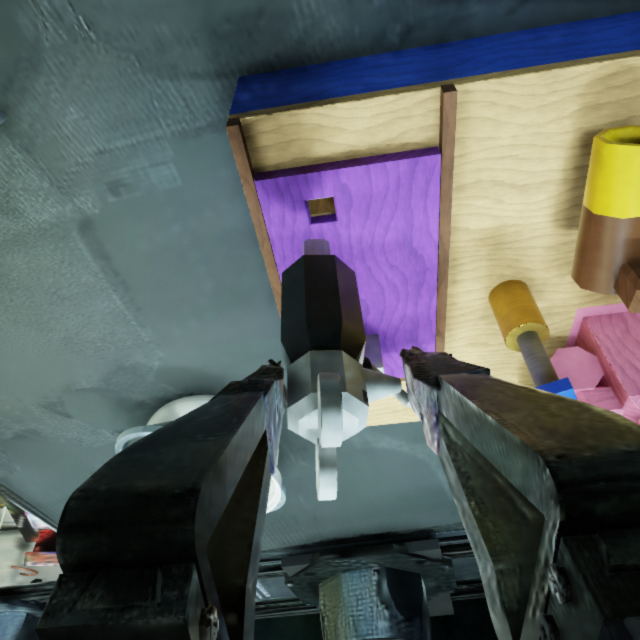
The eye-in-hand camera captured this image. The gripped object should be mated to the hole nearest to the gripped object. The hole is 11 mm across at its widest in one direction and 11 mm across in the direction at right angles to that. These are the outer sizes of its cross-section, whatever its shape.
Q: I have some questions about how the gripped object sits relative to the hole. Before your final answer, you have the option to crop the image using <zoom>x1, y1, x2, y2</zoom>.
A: <zoom>220, 150, 410, 340</zoom>
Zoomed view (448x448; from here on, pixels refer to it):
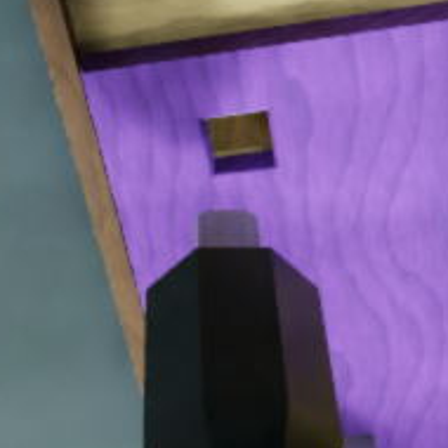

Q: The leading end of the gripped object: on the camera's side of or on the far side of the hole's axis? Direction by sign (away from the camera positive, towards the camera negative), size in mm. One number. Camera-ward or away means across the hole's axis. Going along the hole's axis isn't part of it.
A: 5

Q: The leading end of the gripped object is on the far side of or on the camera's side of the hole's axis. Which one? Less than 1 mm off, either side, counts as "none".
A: far side

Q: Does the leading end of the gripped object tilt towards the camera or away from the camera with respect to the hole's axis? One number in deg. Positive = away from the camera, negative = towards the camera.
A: 2

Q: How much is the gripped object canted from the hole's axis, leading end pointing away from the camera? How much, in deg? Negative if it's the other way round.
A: 2

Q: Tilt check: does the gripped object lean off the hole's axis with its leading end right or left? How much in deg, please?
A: 1° left

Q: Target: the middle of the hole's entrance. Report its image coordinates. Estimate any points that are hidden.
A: (240, 144)

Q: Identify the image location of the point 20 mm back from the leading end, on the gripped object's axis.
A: (230, 299)

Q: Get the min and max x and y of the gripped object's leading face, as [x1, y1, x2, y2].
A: [201, 206, 250, 247]

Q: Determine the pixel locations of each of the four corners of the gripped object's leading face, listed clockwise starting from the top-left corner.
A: (201, 206), (250, 206), (248, 246), (201, 247)

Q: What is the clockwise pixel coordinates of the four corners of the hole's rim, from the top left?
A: (201, 120), (268, 111), (276, 168), (212, 176)

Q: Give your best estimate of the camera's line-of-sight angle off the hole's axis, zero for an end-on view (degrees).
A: 33

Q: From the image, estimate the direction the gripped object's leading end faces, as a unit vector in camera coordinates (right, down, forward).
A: [-0.05, -0.68, 0.74]

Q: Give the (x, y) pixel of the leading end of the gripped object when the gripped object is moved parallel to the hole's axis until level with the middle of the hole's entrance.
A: (223, 169)

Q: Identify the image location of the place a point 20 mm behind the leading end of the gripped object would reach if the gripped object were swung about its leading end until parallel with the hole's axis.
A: (227, 304)
